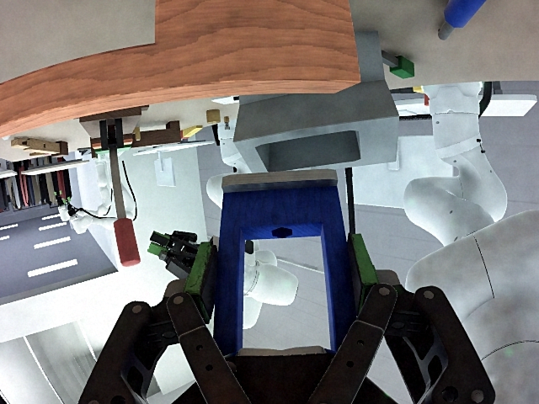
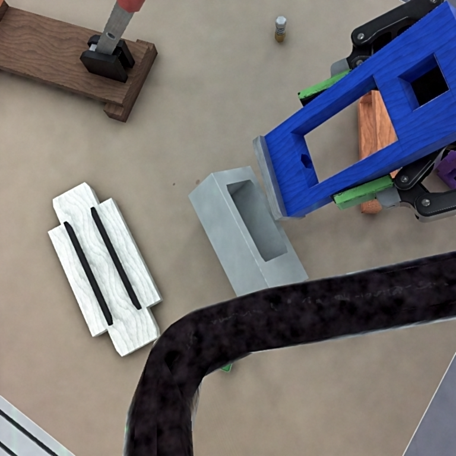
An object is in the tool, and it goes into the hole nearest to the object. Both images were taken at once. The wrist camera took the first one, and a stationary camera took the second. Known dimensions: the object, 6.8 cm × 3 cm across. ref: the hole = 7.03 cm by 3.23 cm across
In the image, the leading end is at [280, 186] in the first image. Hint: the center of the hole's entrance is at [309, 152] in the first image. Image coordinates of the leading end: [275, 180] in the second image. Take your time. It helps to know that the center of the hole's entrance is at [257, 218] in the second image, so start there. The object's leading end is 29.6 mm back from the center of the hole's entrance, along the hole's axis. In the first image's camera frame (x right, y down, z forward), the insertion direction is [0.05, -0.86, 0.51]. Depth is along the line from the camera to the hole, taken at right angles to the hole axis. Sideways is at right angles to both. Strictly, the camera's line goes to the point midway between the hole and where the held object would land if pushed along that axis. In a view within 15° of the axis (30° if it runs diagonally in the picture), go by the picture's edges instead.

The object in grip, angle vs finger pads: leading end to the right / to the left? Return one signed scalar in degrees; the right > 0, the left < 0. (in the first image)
0
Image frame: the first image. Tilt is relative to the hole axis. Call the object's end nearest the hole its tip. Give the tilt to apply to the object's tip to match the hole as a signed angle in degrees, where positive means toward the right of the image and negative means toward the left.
+4°
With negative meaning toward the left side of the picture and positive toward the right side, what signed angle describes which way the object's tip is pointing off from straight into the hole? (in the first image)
-4°
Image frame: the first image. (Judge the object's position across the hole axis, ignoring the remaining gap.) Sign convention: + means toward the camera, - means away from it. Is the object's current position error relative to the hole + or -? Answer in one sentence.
The error is +.
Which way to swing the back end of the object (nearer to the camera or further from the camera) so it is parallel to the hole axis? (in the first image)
Further
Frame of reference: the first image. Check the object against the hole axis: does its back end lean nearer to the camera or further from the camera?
Nearer
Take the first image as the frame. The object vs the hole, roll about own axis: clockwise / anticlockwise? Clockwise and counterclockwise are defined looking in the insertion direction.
Clockwise
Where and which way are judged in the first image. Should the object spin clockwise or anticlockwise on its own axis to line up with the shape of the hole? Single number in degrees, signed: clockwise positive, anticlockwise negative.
-13
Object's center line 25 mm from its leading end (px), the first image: [281, 221]
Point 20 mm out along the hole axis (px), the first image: [310, 176]
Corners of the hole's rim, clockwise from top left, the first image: [253, 145], [358, 129], [361, 160], [268, 173]
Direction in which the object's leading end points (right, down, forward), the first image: [-0.01, -0.83, 0.56]
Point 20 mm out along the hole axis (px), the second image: [272, 208]
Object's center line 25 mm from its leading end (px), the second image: [298, 166]
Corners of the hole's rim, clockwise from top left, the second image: [224, 185], [251, 179], [289, 251], [264, 262]
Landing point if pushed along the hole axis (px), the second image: [252, 197]
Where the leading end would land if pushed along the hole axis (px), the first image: [281, 150]
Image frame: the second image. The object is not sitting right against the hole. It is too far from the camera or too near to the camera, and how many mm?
Too far from the camera, by 10.7 mm.
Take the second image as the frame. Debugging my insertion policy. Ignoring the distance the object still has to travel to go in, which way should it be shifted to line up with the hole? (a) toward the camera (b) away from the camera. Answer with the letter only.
a
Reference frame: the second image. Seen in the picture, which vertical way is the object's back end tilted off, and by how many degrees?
Down, 5°
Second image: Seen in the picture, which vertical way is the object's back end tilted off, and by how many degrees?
Down, 5°
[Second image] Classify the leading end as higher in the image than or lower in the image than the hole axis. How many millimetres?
16.5 mm higher
